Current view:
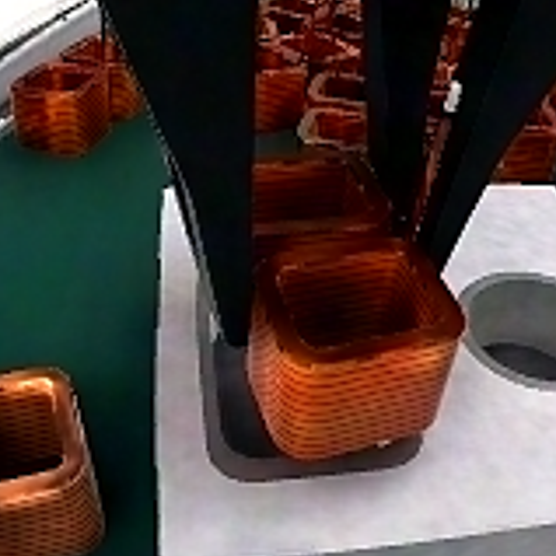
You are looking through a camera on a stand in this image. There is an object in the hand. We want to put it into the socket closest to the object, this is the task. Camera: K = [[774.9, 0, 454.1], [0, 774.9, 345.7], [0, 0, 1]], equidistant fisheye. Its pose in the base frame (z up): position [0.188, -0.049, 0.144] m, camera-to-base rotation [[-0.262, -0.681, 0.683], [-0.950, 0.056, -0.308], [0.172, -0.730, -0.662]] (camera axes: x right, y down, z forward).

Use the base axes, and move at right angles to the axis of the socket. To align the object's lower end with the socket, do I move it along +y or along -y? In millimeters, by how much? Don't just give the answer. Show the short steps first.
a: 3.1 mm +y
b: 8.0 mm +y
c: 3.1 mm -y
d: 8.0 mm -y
Move right ≈ -3.6 mm, along [-0.16, -0.99, 0.00]
Move farther from the camera ≈ 2.9 mm, along [0.99, -0.16, 0.00]
y: -3.6 × -0.99 + 2.9 × -0.16 = 3.1 mm
So: a
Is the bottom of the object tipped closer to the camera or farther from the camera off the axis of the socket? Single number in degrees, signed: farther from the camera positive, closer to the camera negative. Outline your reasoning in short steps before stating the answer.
Bottom at (315,334)
50 mm back along its center line: (346,88)
If it were straight, that would be at (338,79)
The difference has a component of 7.7 px closer to the camera
At about 2.74 px/mm, that's 7.7 / 2.74 = 2.8 mm
Its upper end leans asin(2.8 / 50) = 3° that way, so its bottom points farther from the camera
So: 3
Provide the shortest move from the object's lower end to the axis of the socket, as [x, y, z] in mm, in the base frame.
[3.5, 3.0, 0.0]
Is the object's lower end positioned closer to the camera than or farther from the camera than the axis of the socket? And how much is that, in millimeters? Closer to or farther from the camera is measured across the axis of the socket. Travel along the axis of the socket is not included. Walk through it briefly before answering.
Bottom at (315,334), socket at (295,340)
Gap along the axis ≈ 4.4 mm
Pushed straight in, it lands at (313,351)
Its miss has a component of 10.6 px closer to the camera
Scale that way ≈ 3.64 px/mm
Offset = 10.6 / 3.64 = 2.9 mm
So: Closer, 2.9 mm
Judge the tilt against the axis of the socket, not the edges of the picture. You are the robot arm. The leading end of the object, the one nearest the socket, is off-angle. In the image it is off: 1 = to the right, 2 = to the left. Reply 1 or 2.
2
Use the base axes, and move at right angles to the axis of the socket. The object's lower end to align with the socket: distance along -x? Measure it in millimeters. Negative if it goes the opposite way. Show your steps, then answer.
Move right ≈ -3.6 mm, along [-0.16, -0.99, 0.00]
Move farther from the camera ≈ 2.9 mm, along [0.99, -0.16, 0.00]
x: -3.6 × -0.16 + 2.9 × 0.99 = 3.4 mm
So: -3.4
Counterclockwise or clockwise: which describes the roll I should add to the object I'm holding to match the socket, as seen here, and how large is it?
Clockwise, 11°.
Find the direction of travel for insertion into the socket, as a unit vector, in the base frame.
[0.00, 0.00, -1.00]
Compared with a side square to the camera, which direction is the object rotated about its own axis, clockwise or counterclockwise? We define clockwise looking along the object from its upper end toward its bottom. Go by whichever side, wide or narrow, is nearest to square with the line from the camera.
Counterclockwise
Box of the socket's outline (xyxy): [207, 251, 410, 461]
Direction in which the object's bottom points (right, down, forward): [-0.20, 0.69, 0.70]
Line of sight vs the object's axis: 45°
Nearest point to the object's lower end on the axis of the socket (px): (296,322)
